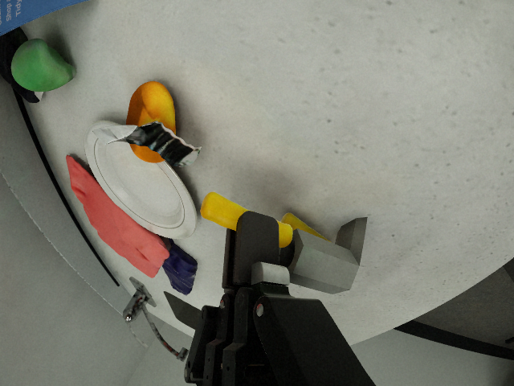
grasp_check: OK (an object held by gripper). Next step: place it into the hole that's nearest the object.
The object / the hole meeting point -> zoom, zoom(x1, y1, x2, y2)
zoom(190, 190, 320, 320)
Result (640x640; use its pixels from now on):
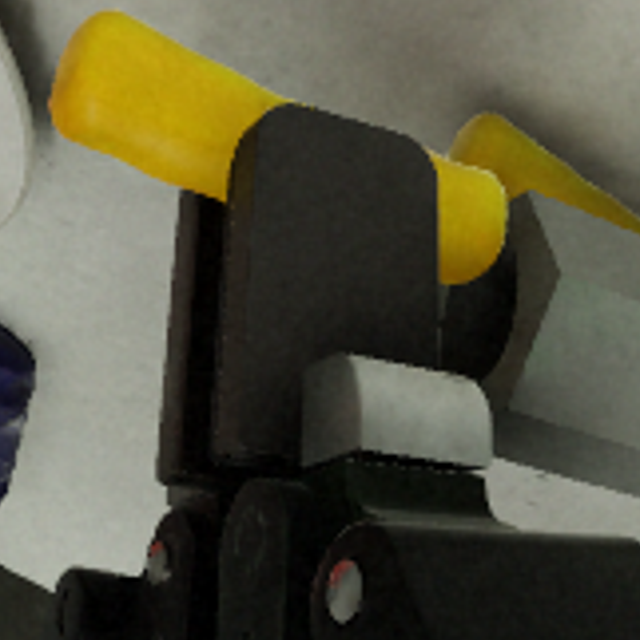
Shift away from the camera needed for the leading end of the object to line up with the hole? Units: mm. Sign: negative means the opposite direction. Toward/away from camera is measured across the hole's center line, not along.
-1
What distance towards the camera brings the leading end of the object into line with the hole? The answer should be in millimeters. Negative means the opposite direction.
1
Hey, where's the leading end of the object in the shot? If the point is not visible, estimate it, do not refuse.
(487, 235)
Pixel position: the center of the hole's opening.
(477, 313)
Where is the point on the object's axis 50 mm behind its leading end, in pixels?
(94, 74)
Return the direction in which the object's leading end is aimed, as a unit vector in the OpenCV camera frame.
[0.85, 0.39, 0.34]
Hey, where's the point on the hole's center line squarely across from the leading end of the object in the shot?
(464, 309)
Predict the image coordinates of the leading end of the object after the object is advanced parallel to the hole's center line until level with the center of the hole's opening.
(500, 240)
